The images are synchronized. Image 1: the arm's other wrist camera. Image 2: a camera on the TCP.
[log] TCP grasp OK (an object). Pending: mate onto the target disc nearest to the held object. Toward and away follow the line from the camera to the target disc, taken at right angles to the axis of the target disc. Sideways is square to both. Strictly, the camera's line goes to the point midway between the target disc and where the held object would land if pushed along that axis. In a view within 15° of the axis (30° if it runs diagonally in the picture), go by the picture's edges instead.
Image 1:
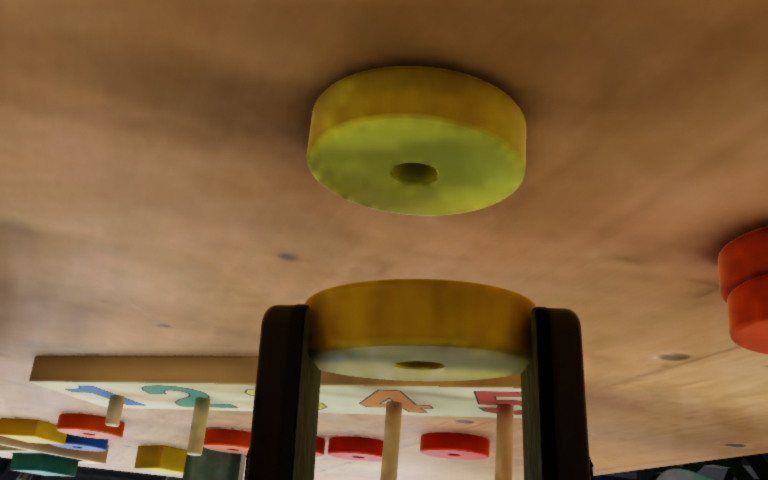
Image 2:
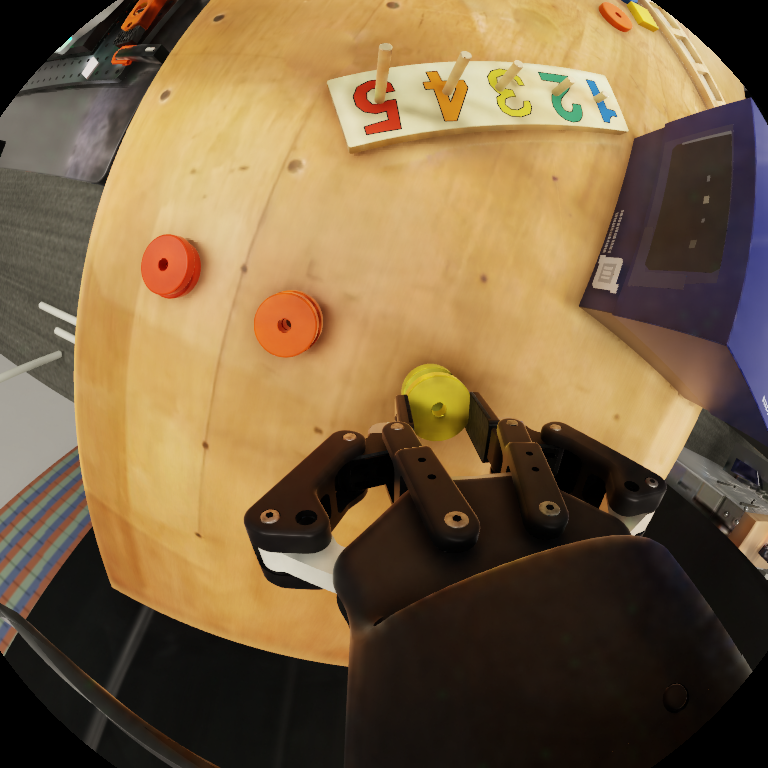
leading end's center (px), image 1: x=420, y=306
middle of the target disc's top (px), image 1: x=414, y=174
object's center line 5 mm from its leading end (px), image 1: x=419, y=338
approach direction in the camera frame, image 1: [0.08, -0.93, 0.37]
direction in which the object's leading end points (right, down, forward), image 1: [0.03, -0.95, 0.30]
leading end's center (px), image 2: x=436, y=404
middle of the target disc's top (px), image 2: x=431, y=395
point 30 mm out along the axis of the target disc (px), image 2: x=443, y=415
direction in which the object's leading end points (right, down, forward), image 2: [-0.01, -0.24, 0.97]
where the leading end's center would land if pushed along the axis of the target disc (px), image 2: x=428, y=391
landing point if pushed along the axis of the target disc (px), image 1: x=428, y=182
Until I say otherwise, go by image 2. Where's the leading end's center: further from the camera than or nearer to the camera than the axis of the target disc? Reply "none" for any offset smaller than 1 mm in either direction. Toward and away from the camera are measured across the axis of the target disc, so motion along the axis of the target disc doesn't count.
nearer
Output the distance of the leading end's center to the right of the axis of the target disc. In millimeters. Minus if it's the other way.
-1
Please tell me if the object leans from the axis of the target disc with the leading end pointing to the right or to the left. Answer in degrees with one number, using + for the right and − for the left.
0
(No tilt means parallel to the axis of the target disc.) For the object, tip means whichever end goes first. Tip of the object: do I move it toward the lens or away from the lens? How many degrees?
Toward the lens, 5°
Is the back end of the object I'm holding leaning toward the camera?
Yes.
